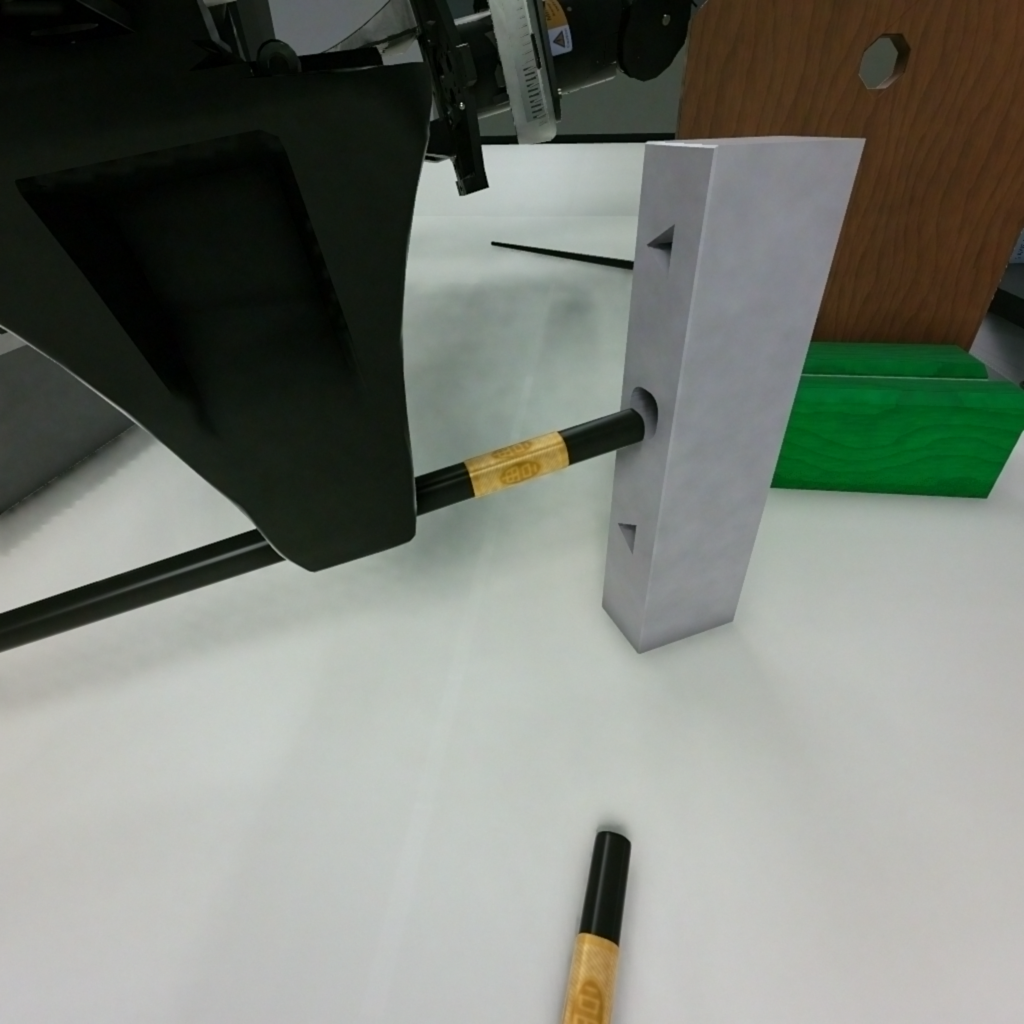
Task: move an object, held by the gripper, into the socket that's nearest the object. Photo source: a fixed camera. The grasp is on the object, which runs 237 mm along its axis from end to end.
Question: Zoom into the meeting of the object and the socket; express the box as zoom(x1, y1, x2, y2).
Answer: zoom(520, 330, 710, 520)
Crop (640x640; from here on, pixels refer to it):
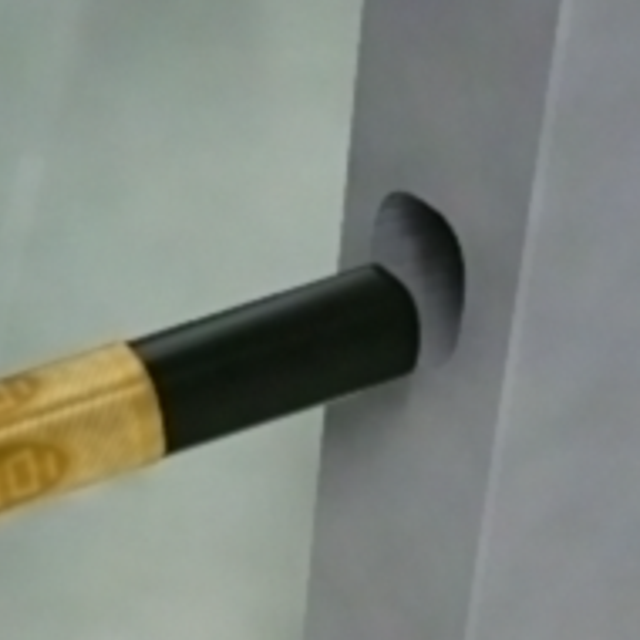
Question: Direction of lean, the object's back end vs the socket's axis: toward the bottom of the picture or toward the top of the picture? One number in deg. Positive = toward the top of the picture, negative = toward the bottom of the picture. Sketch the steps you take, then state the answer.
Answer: Leading end at x=401, y=315
10 mm back along its center line: x=251, y=365
If it were straight, that would be at x=256, y=346
The difference has a component of 17.3 px toward the bottom of the picture
At about 16.77 px/mm, that's 17.3 / 16.77 = 1.0 mm
Its back end leans asin(1.0 / 10) = 6° that way, so its leading end points toward the top of the picture
Final answer: -6
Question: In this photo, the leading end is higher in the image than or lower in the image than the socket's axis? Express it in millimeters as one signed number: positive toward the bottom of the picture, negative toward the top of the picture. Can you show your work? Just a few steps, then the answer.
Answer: Leading end at x=401, y=315, socket at x=415, y=279
Gap along the axis ≈ 1.7 mm
Pushed straight in, it lands at x=424, y=310
Its miss has a component of 32.3 px toward the bottom of the picture
Scale that way ≈ 16.41 px/mm
Offset = 32.3 / 16.41 = 2.0 mm
Final answer: 2.0
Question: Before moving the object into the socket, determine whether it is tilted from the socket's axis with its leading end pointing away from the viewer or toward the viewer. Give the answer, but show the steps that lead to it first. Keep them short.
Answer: Leading end at x=401, y=315
10 mm back along its center line: x=251, y=365
If it were straight, that would be at x=256, y=346
The difference has a component of 11.3 px away from the viewer
At about 7.7 px/mm, that's 11.3 / 7.7 = 1.5 mm
Its back end leans asin(1.5 / 10) = 9° that way, so its leading end points toward the viewer
Final answer: toward
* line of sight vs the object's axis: 67 degrees
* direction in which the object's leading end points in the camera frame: [0.94, -0.32, 0.15]
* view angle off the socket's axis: 58 degrees
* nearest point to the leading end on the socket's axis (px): x=391, y=284
